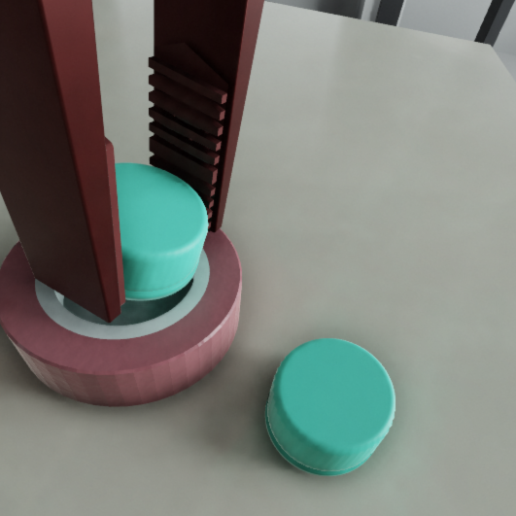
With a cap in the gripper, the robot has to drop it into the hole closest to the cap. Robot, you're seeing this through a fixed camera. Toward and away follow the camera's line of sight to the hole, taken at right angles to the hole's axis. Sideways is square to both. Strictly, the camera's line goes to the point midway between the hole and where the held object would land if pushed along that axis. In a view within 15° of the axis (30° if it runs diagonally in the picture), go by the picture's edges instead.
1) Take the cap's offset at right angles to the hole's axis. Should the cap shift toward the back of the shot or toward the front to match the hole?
Toward the front
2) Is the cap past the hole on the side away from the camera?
Yes
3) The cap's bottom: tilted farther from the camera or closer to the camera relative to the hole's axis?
farther
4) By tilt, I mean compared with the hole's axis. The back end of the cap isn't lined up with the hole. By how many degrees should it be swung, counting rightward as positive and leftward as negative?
-12°
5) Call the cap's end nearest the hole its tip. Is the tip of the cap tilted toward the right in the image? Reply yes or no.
no
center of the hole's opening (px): x=126, y=270
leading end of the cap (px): x=136, y=249
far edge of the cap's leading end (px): x=127, y=205
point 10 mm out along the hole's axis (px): x=120, y=245
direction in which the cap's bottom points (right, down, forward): [-0.40, 0.55, 0.73]
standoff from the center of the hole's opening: 4.5 mm
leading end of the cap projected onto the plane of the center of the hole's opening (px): x=138, y=260
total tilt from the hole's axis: 14°
